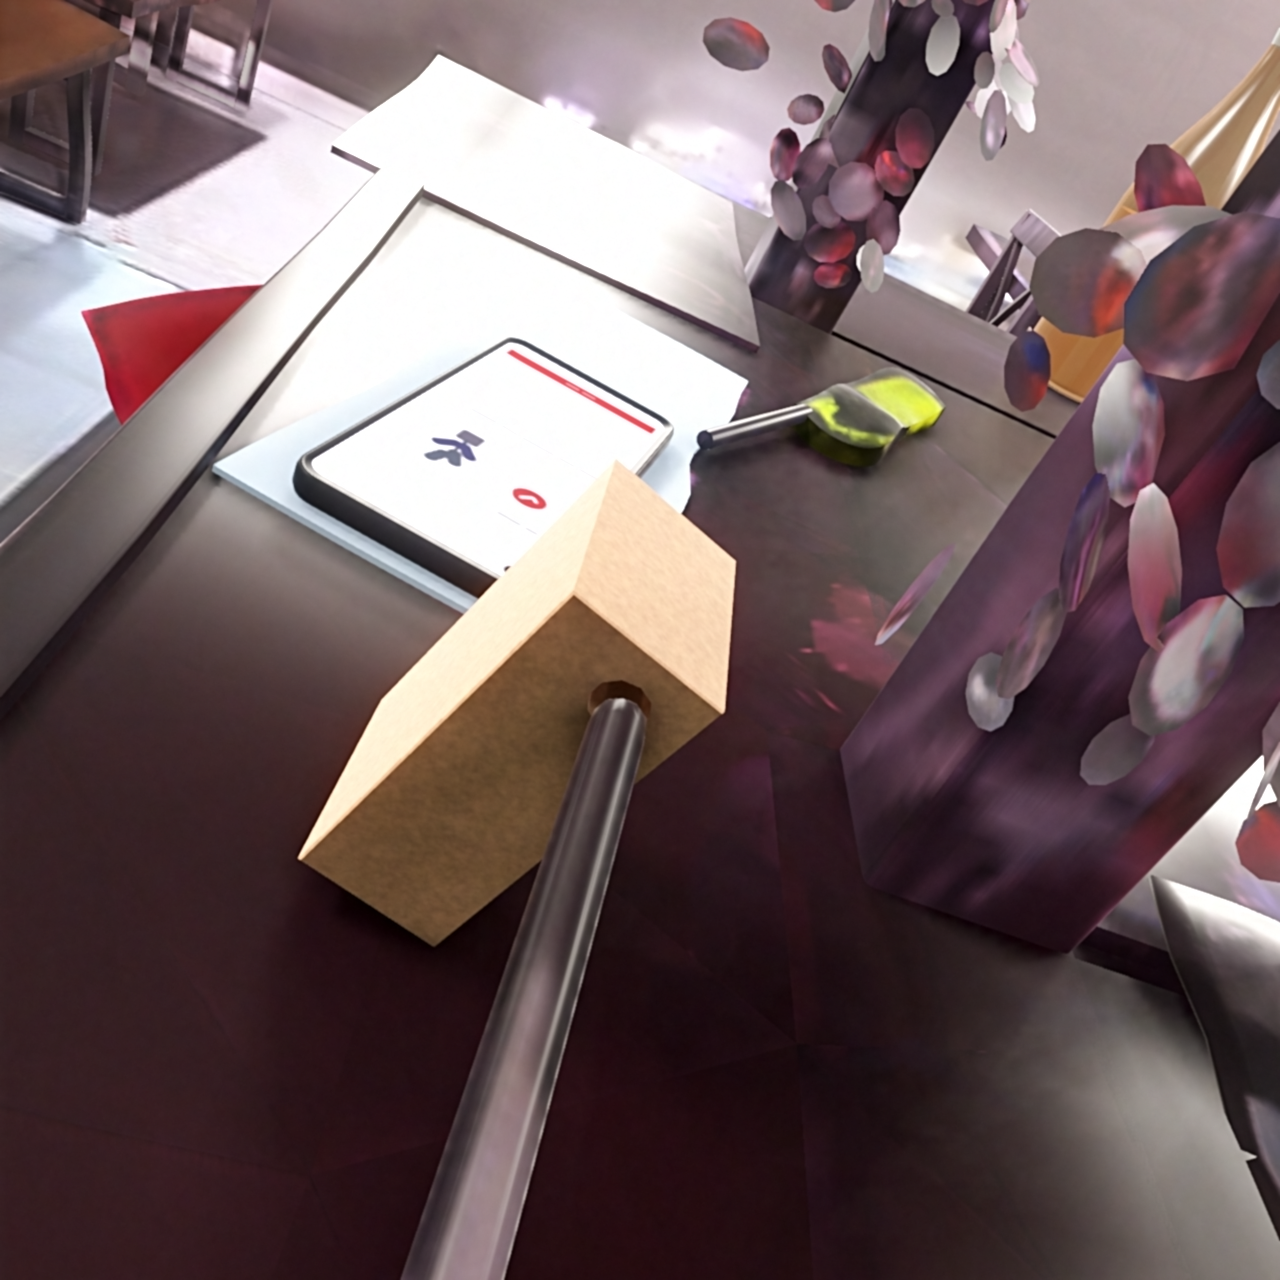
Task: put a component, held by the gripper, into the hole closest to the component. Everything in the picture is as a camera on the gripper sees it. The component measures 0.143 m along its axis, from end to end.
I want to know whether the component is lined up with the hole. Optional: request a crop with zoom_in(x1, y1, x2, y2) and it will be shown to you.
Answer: zoom_in(480, 590, 730, 840)
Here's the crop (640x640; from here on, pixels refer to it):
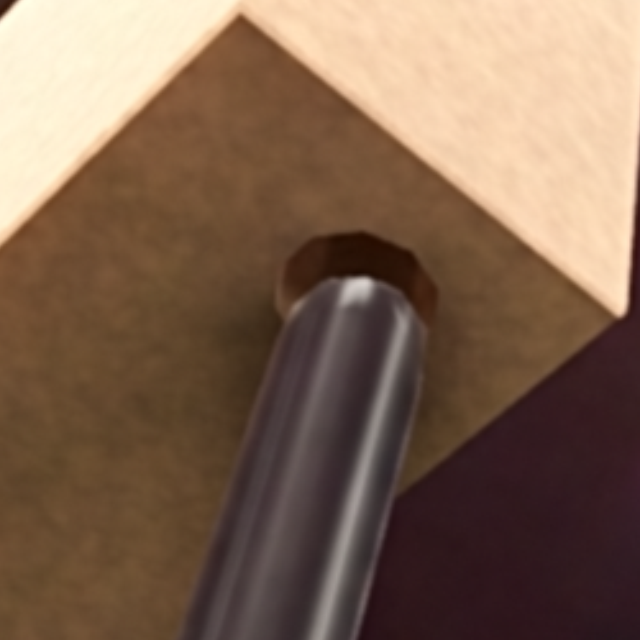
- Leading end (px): (362, 322)
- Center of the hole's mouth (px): (356, 299)
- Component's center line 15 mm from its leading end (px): (311, 490)
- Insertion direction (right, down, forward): [0.11, -0.54, 0.84]
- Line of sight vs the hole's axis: 37°
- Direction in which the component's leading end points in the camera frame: [0.17, -0.56, 0.81]
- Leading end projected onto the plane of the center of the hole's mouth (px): (366, 301)
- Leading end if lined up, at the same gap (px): (352, 320)

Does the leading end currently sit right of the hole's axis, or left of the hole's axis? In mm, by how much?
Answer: 0.6 mm right

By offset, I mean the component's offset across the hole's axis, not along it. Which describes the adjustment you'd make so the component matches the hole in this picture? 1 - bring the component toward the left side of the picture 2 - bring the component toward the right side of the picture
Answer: 1

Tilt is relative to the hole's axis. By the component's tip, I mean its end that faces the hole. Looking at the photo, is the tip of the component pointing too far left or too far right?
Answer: It's pointing too far right.

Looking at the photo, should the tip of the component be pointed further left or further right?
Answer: It should be pointed further left.

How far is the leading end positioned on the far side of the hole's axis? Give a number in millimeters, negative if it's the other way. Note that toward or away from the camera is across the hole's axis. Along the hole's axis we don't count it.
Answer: 0.0

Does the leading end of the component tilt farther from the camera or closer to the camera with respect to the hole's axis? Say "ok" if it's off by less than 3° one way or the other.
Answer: ok

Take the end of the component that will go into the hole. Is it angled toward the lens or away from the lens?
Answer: Toward the lens
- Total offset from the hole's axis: 0.6 mm
